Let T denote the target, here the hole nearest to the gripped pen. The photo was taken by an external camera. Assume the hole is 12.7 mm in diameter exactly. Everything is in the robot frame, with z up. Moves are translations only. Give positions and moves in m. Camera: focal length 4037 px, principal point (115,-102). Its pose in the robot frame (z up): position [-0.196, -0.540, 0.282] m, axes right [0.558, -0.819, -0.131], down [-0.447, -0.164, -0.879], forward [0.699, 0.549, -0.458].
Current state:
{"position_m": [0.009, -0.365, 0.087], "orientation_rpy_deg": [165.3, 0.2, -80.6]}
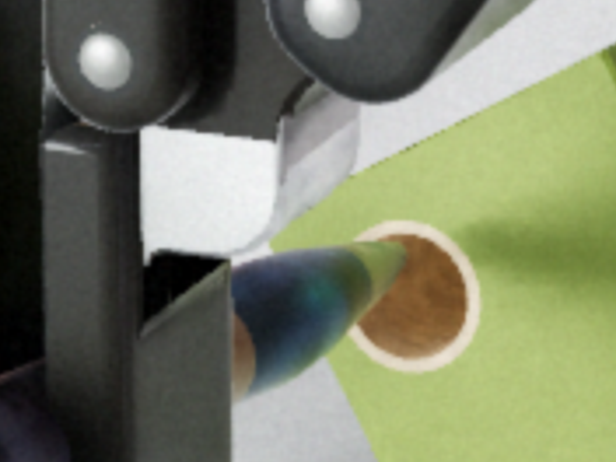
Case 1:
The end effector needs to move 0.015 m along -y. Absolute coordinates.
[0.009, -0.380, 0.087]
